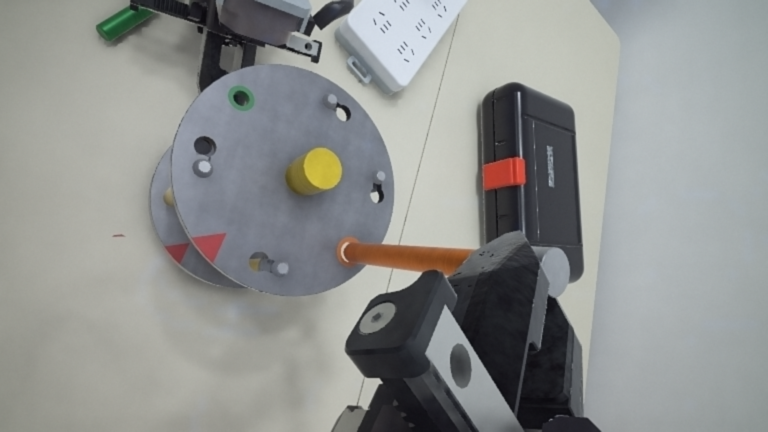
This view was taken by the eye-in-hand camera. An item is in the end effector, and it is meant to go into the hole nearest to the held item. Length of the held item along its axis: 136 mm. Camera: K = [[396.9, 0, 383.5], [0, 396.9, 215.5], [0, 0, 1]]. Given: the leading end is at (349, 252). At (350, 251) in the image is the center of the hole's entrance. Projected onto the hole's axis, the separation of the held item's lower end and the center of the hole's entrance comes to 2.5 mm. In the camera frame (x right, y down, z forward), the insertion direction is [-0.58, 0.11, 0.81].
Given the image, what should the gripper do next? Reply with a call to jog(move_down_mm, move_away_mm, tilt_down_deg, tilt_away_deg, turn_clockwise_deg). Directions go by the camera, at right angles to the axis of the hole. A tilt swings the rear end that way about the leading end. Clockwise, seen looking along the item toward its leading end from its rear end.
jog(-0.2, 1.8, -5, 1, 0)
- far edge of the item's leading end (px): (356, 251)
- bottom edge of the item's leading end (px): (349, 260)
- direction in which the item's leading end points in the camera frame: [-0.56, 0.03, 0.83]
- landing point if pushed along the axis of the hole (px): (347, 252)
